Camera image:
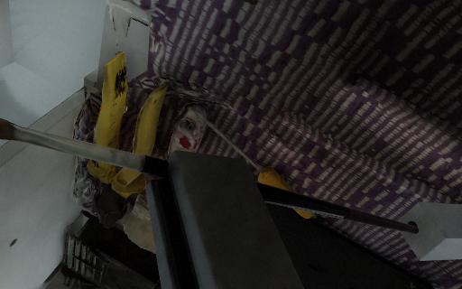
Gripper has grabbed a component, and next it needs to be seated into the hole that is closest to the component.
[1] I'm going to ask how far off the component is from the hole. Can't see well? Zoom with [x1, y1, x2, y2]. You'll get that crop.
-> [362, 189, 462, 289]
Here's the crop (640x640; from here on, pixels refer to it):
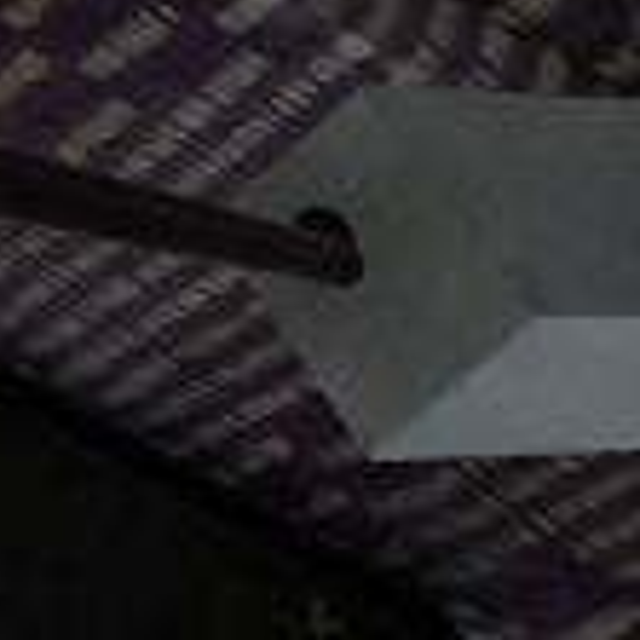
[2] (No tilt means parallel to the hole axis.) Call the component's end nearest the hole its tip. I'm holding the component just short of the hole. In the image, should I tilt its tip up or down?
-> Up
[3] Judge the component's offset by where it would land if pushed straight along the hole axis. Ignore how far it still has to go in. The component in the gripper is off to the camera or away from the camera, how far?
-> To the camera, 5.8 mm.
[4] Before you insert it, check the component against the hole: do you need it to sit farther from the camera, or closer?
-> Farther
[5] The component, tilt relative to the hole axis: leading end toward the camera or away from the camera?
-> away
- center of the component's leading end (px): (350, 267)
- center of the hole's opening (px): (322, 246)
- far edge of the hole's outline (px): (290, 245)
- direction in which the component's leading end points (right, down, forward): [0.81, 0.26, 0.52]
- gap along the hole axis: 4.4 mm
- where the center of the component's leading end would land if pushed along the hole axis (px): (392, 267)
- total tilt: 12.3°
